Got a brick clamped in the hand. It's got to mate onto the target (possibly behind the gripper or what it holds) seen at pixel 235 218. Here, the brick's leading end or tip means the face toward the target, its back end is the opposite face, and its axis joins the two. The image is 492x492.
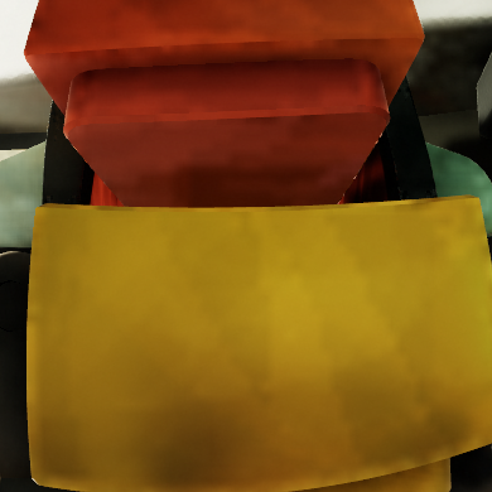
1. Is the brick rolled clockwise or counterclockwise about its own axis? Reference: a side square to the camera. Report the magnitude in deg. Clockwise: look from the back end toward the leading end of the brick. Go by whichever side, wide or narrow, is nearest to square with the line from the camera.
Clockwise, 5°
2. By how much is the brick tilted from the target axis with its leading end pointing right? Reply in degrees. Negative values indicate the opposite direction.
1
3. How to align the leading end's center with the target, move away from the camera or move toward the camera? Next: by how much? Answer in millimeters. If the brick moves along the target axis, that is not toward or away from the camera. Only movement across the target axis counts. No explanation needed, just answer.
Toward, 2 mm
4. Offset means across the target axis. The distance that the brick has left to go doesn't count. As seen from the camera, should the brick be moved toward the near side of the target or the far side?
near
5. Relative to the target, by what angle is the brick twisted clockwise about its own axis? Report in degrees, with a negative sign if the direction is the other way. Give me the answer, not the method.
5
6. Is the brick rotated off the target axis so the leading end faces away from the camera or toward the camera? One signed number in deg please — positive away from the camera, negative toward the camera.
-1
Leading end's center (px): (237, 268)
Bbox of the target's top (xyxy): [45, 106, 406, 258]
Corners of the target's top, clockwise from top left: (45, 121), (406, 106), (309, 251), (169, 258)
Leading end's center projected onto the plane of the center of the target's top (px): (235, 222)
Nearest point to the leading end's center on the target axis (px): (237, 265)
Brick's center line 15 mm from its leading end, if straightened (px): (245, 380)
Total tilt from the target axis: 1°
